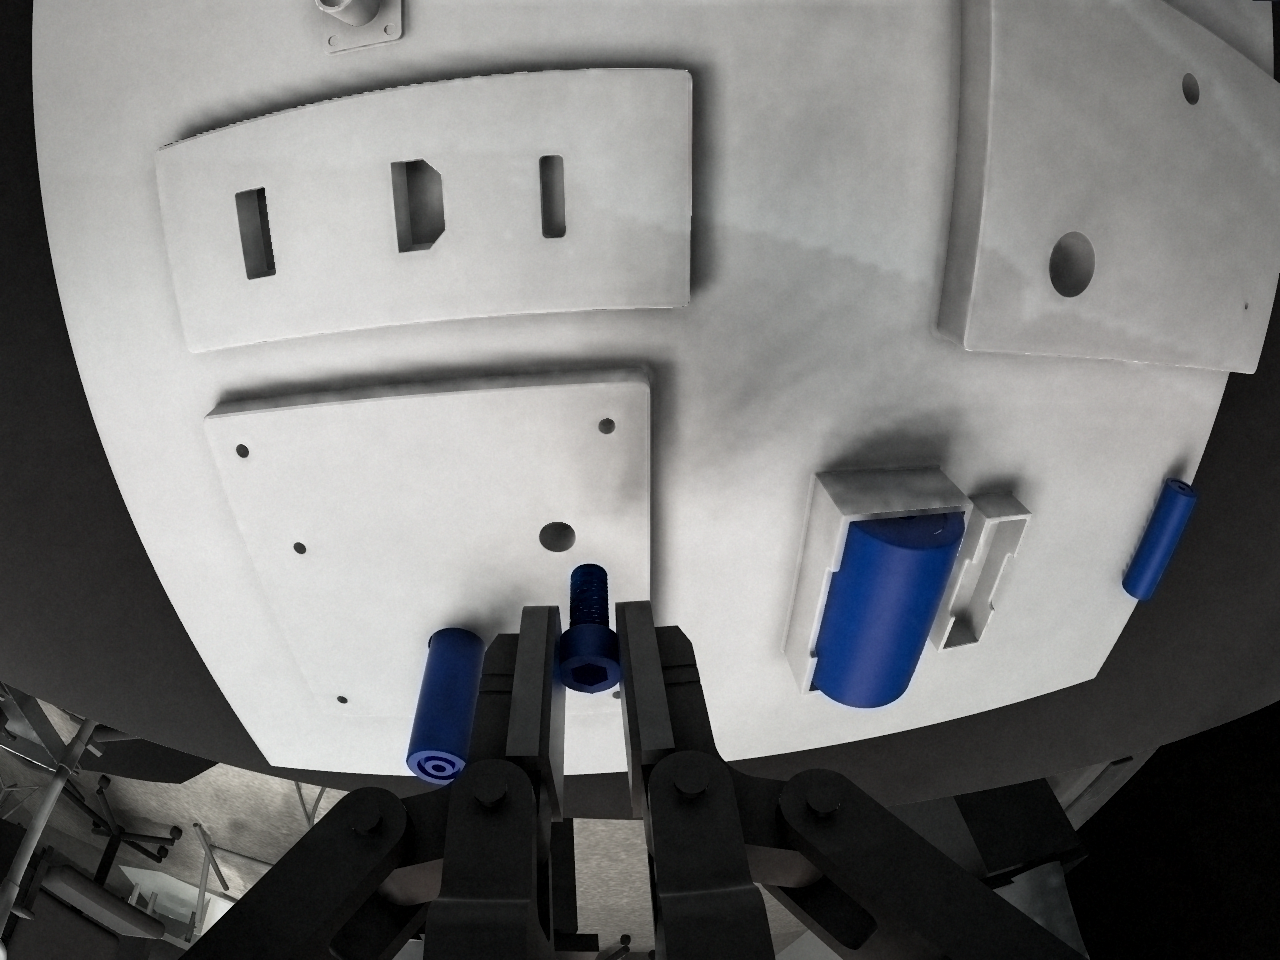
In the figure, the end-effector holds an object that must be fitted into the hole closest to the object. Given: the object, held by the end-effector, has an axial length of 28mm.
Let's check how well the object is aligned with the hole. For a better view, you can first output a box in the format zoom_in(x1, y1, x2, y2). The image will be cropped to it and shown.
zoom_in(490, 480, 700, 690)
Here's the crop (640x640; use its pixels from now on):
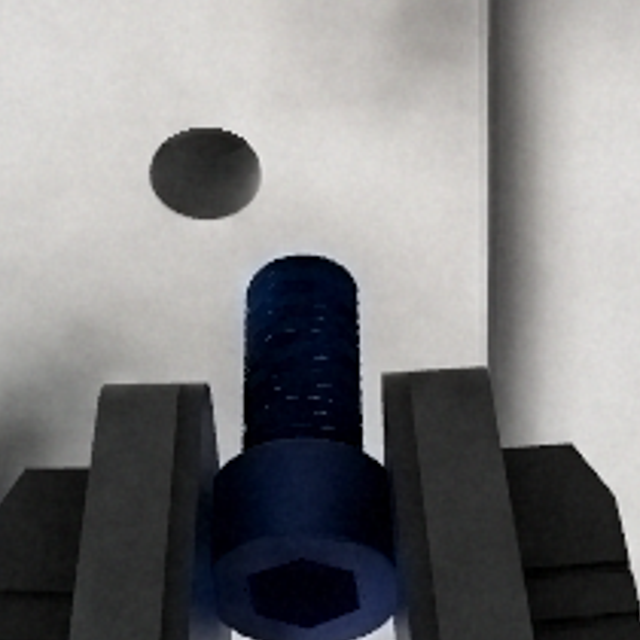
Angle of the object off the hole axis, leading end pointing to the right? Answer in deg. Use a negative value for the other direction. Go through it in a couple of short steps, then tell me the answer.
Leading end at [301, 289]
20 mm back along its center line: [303, 497]
If it were straight, that would be at [310, 480]
The difference has a component of 7.5 px to the left
At about 15.21 px/mm, that's 7.5 / 15.21 = 0.5 mm
Its rear end leans asin(0.5 / 20) = 1° that way, so its leading end points to the right
Answer: 1
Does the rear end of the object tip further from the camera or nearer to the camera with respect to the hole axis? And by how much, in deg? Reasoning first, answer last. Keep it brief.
If it were straight, the object would be seen about 39° from end-on
It's seen about 44° from end-on
Its rear end leans 44 - 39 = 5° further from the camera, so its leading end points nearer to the camera
Answer: Further, 5°
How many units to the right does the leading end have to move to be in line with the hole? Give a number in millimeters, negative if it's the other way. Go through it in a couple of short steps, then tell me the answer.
Leading end at [301, 289], hole at [206, 175]
Gap along the axis ≈ 15.1 mm
Pushed straight in, it lands at [296, 172]
Its miss has a component of 90.7 px to the right
Scale that way ≈ 12.41 px/mm
Offset = 90.7 / 12.41 = 7.3 mm
Answer: -7.3
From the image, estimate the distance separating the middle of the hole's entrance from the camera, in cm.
15.0 cm
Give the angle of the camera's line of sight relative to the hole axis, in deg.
35°
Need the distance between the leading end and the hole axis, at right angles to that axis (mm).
7.3 mm
